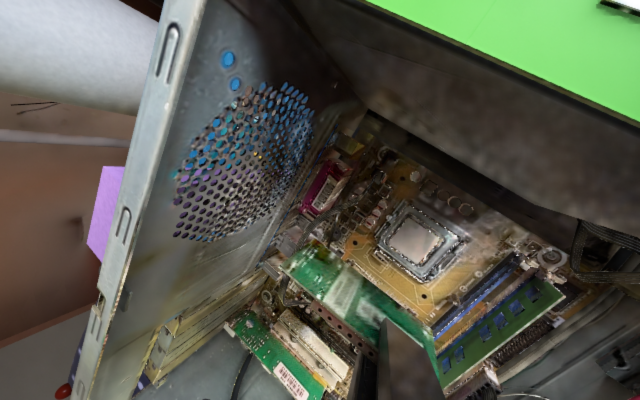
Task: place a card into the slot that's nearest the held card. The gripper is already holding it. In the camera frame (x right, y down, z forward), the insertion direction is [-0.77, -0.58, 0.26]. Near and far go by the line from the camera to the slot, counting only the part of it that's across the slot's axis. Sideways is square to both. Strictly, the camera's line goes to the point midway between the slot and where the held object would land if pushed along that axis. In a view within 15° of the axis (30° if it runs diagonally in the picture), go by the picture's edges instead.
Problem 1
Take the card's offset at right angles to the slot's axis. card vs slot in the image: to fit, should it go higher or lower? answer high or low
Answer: low
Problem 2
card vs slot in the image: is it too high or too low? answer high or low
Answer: high
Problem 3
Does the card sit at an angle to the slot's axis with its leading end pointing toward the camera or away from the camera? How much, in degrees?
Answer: toward, 2°
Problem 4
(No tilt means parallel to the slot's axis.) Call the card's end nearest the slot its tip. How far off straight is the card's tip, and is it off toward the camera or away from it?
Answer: 2°, toward the camera
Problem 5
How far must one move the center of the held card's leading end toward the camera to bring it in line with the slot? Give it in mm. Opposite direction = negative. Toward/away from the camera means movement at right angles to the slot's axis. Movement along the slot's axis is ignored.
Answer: -1.9
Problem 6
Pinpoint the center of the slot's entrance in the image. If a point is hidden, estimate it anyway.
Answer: x=228, y=201
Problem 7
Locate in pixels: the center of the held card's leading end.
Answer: x=296, y=254
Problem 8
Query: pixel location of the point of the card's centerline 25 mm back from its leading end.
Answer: x=328, y=280
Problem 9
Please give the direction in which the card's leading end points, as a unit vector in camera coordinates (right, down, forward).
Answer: [-0.79, -0.57, 0.22]
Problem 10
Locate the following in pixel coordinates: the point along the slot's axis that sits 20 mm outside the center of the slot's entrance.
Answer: x=248, y=218
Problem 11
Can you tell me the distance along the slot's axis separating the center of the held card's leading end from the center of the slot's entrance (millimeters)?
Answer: 61.7 mm
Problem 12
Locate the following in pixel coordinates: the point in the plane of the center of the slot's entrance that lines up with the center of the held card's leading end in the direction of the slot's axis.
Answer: x=230, y=197
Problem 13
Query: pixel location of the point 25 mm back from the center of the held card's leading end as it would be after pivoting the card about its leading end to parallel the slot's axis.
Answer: x=327, y=281
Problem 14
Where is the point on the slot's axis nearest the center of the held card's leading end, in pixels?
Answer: x=293, y=258
